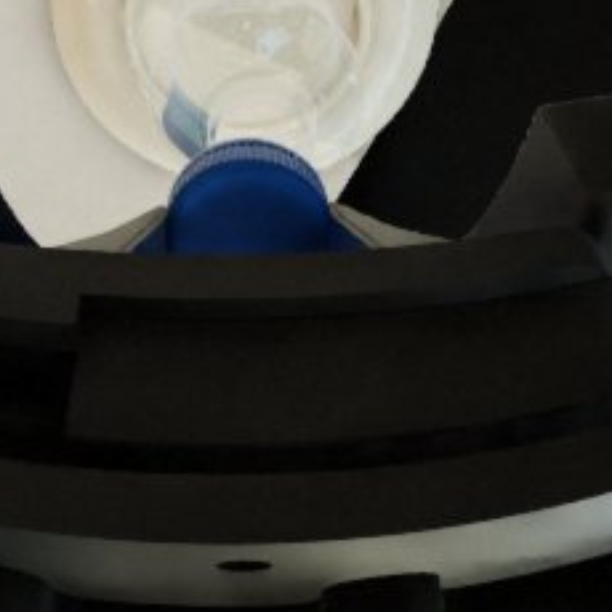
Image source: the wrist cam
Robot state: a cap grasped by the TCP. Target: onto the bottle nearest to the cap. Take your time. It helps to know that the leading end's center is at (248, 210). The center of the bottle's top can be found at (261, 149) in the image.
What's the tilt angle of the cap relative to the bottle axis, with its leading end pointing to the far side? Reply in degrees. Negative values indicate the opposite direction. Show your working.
If it were straight, the cap would be seen about 28° from end-on
It's seen about 19° from end-on
Its back end leans 28 - 19 = 9° to the near side, so its leading end points to the far side
Final answer: 9
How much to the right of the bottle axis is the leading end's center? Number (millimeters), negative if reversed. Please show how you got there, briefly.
Leading end at (248, 210), bottle at (261, 149)
Gap along the axis ≈ 34.7 mm
Pushed straight on, it lands at (245, 146)
Its miss has a component of 15.7 px left
Scale that way ≈ 4.12 px/mm
Offset = 15.7 / 4.12 = 3.8 mm
Final answer: -3.8
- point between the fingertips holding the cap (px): (243, 221)
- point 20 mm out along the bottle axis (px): (264, 184)
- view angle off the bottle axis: 23 deg
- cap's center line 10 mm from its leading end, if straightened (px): (249, 233)
